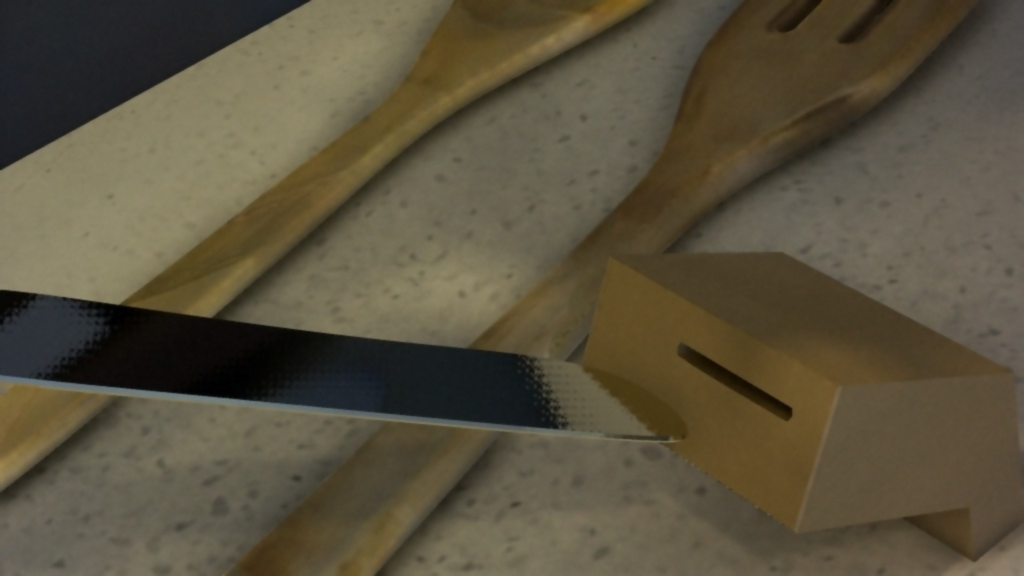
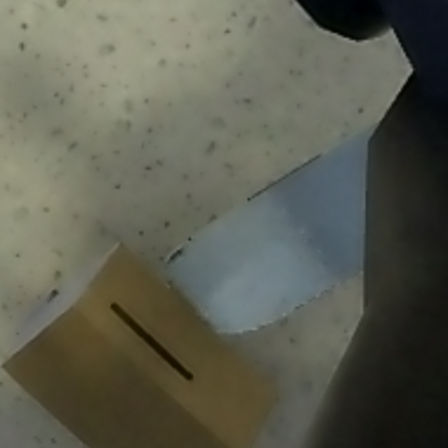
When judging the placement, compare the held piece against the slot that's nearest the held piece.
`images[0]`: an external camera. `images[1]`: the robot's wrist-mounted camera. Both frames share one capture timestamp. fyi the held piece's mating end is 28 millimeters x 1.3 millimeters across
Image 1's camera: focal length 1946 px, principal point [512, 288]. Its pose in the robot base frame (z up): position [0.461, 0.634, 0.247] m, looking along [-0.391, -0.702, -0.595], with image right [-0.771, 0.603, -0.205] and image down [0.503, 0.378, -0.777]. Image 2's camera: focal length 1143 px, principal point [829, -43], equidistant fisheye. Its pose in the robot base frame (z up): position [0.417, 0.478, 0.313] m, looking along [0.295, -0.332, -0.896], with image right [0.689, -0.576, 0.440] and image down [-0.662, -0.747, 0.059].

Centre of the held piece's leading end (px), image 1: [665, 405]
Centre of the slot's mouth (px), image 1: [732, 381]
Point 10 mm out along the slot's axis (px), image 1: [692, 384]
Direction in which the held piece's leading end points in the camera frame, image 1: [0.72, 0.09, 0.68]
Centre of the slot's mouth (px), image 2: [152, 342]
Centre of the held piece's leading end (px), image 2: [185, 308]
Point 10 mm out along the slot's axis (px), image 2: [171, 329]
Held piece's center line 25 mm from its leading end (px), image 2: [231, 278]
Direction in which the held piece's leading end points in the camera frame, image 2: [-0.81, 0.48, 0.34]
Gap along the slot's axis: 16.9 mm
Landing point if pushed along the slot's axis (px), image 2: [152, 332]
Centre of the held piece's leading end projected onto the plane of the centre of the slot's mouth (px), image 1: [734, 399]
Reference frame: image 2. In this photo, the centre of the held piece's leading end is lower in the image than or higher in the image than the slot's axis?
Higher
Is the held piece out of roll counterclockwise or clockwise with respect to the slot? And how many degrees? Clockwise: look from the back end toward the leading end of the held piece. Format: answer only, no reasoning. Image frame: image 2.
4° clockwise
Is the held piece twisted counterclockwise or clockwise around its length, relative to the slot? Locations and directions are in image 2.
Clockwise
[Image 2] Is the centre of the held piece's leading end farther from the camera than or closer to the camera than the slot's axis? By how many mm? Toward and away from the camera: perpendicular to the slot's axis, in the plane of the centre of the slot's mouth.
2.3 mm farther
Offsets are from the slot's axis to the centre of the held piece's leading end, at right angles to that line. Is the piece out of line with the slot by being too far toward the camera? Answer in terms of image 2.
No
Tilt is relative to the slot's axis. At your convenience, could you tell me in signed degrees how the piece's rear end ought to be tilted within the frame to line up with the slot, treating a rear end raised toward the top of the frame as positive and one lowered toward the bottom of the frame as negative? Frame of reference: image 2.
+2°
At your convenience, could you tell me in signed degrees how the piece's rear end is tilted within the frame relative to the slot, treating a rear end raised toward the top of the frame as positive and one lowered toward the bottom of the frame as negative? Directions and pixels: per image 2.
-2°
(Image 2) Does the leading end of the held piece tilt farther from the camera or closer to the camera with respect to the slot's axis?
Farther
